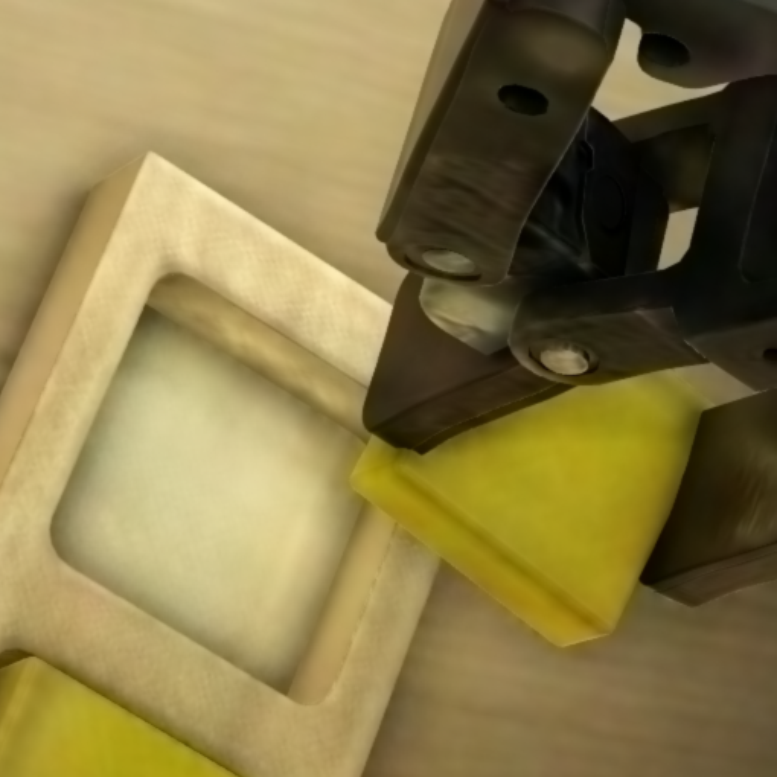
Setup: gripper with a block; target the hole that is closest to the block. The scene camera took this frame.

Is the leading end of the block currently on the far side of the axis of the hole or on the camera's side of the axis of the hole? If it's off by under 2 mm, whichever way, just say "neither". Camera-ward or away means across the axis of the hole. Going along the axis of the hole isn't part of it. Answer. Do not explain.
far side
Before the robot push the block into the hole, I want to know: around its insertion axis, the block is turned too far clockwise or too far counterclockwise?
Too far clockwise
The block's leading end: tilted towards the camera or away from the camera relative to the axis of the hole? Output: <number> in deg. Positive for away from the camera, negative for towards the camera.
+1
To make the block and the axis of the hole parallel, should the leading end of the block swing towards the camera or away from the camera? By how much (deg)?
1 degree towards
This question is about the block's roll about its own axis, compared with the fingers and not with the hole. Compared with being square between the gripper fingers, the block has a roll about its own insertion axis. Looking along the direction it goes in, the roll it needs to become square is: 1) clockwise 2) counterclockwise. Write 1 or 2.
2
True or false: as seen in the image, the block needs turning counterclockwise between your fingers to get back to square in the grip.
True
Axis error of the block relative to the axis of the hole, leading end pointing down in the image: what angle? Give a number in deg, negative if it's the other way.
-2
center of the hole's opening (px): (242, 486)
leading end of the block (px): (509, 455)
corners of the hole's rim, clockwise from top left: (163, 257), (433, 429), (323, 718), (39, 547)
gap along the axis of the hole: 21.4 mm
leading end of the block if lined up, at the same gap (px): (339, 444)
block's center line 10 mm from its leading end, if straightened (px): (558, 434)
